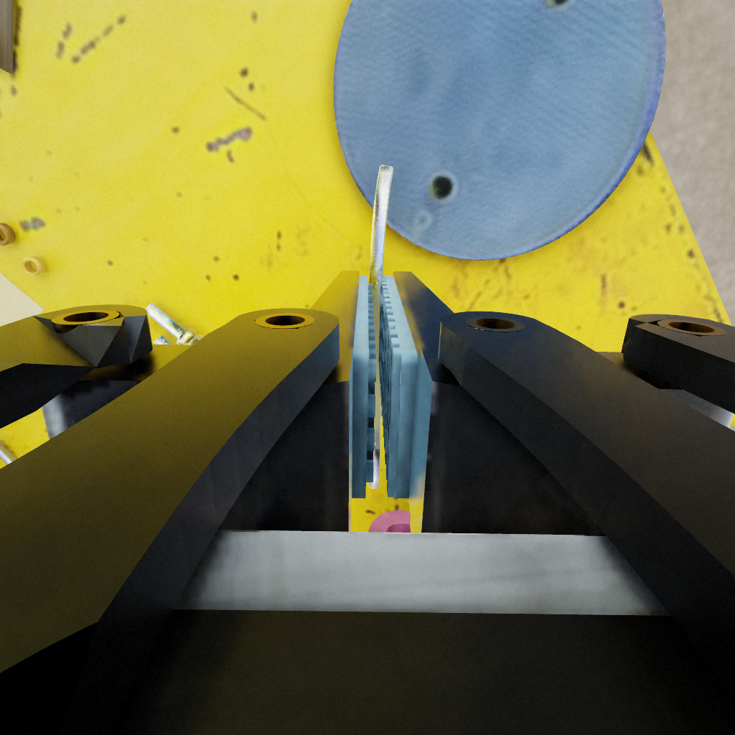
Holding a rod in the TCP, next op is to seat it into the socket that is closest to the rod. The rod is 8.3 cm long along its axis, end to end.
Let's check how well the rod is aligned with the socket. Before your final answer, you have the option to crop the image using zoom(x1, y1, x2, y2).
zoom(260, 380, 460, 580)
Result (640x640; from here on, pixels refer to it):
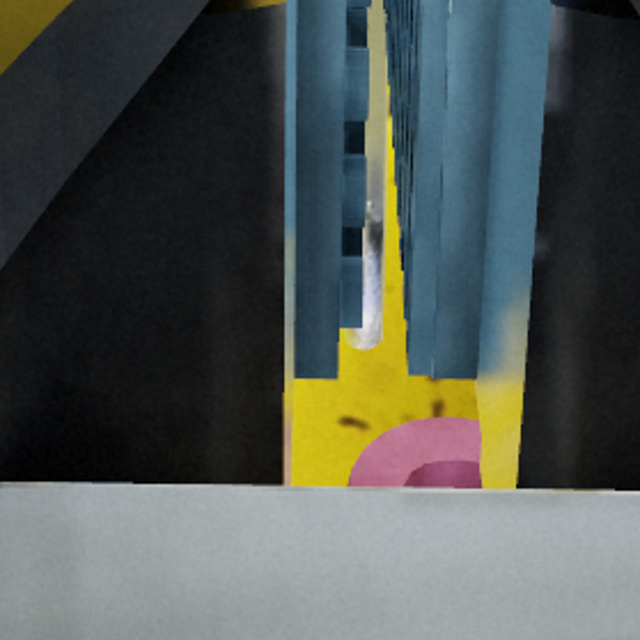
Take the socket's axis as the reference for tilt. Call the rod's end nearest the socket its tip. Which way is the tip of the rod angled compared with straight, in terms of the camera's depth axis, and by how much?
Toward the camera, 10°
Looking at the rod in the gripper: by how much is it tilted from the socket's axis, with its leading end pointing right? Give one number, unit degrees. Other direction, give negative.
1
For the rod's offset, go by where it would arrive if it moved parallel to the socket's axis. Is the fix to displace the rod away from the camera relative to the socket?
No
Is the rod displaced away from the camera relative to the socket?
Yes
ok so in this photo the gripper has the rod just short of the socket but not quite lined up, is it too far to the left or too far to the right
too far to the left
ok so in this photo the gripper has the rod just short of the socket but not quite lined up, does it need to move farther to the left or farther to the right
farther to the right
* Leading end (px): (362, 341)
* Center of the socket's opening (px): (456, 491)
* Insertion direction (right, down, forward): [-0.03, 0.91, 0.42]
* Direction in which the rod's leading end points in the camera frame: [-0.03, 0.97, 0.26]
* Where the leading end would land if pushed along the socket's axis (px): (357, 452)
